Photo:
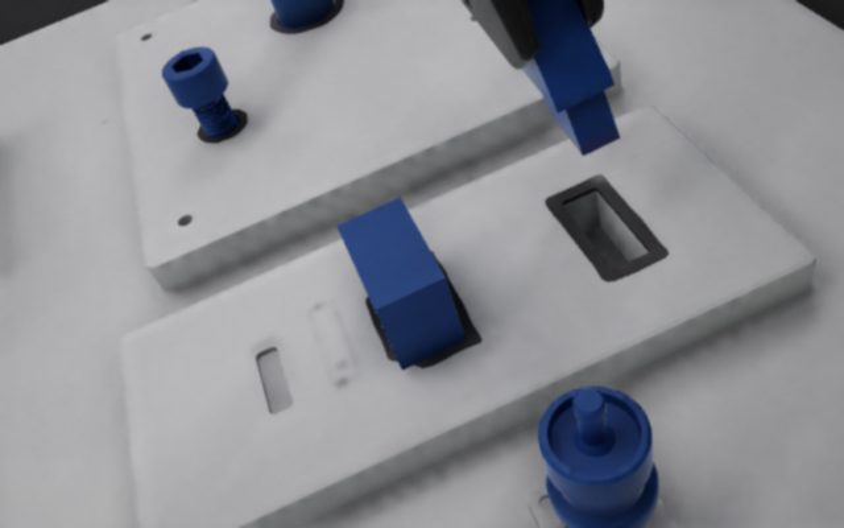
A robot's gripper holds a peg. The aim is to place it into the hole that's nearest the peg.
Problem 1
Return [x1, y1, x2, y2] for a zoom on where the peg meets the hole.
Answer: [330, 0, 740, 410]
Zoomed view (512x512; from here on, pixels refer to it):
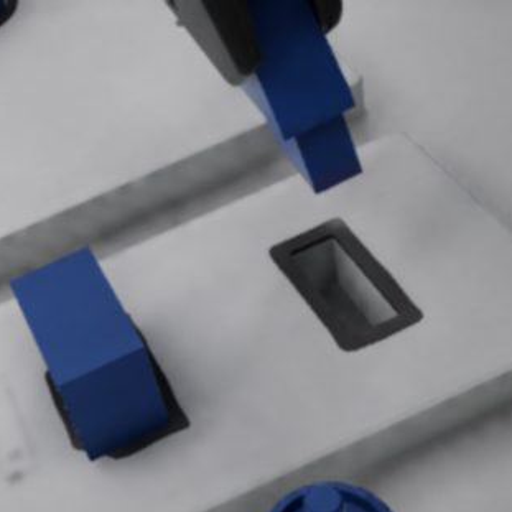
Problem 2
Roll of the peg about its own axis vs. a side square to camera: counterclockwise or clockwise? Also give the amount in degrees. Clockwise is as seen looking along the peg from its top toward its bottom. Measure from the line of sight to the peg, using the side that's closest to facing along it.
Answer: Counterclockwise, 10°
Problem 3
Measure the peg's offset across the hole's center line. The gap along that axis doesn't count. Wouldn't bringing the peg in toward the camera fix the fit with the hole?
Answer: Yes
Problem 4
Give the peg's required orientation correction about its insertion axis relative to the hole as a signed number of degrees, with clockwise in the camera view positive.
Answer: -6°
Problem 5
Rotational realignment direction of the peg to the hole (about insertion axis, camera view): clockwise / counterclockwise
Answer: counterclockwise
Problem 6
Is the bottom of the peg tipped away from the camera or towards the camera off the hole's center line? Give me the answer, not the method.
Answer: Towards
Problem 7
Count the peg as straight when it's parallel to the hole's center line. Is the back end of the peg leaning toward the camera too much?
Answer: No
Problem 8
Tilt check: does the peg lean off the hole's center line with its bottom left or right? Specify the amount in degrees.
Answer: Right, 12°
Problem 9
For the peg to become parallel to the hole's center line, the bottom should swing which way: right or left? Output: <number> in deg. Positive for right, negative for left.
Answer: -12
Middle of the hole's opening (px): [342, 282]
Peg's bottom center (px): [316, 156]
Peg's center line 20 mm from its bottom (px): [267, 26]
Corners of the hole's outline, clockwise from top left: [288, 252], [332, 232], [402, 314], [353, 336]
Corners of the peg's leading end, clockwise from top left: [274, 142], [316, 121], [363, 172], [316, 195]
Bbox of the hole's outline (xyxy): [288, 232, 402, 336]
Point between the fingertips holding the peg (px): [289, 52]
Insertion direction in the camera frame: [0.24, 0.65, 0.72]
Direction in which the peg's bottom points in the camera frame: [0.42, 0.73, 0.54]
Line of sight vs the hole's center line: 43°
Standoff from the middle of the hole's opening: 16.6 mm
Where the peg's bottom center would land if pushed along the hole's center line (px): [326, 242]
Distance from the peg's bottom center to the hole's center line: 8.6 mm
